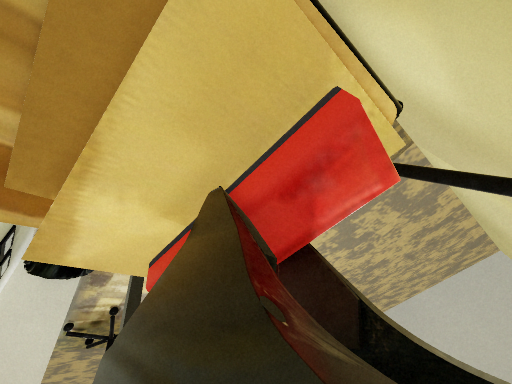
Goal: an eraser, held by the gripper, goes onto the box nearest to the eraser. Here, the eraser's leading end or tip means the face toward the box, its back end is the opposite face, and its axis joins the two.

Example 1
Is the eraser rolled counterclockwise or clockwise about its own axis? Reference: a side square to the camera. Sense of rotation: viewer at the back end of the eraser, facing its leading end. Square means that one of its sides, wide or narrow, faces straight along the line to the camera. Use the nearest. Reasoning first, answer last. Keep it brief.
Across its leading end, its midline runs from (188, 266) to (356, 126)
Square to the camera, that would run from (146, 244) to (364, 175)
So it's rolled about 32° counterclockwise
So: Counterclockwise
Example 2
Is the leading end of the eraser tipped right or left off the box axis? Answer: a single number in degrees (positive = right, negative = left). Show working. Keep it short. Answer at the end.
Leading end at (256, 209)
20 mm back along its center line: (265, 235)
If it were straight, that would be at (265, 235)
The difference has a component of 0.7 px left
At about 1.81 px/mm, that's 0.7 / 1.81 = 0.4 mm
Its back end leans asin(0.4 / 20) = 1° that way, so its leading end points right
So: +1
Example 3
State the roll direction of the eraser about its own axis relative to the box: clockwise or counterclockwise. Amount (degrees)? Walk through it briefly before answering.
Across its leading end, its midline runs from (188, 266) to (356, 126)
Matched to the box, that would run from (190, 267) to (355, 124)
So it's rolled about 1° clockwise
So: Clockwise, 1°
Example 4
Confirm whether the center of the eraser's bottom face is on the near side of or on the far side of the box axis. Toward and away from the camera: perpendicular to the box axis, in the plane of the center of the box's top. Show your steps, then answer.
Leading end at (256, 209), box at (224, 199)
Gap along the axis ≈ 26.6 mm
Pushed straight on, it lands at (247, 182)
Its miss has a component of 9.7 px to the near side
Scale that way ≈ 1.03 px/mm
Offset = 9.7 / 1.03 = 9.4 mm
So: Near side
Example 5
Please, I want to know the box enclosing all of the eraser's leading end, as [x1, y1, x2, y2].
[152, 87, 374, 274]
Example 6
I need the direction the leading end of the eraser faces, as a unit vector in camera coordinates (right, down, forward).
[-0.22, -0.66, 0.72]
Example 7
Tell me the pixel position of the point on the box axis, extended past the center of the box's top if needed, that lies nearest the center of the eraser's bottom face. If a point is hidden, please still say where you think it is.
(229, 227)
